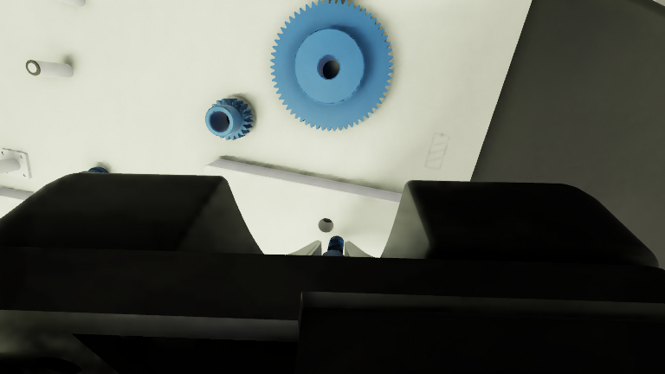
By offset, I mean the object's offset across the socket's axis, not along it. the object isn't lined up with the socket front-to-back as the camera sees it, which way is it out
back, away from the camera
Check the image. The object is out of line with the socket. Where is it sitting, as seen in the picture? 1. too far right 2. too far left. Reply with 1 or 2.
1
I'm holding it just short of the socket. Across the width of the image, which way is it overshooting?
To the right.
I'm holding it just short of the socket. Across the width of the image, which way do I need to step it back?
To the left.
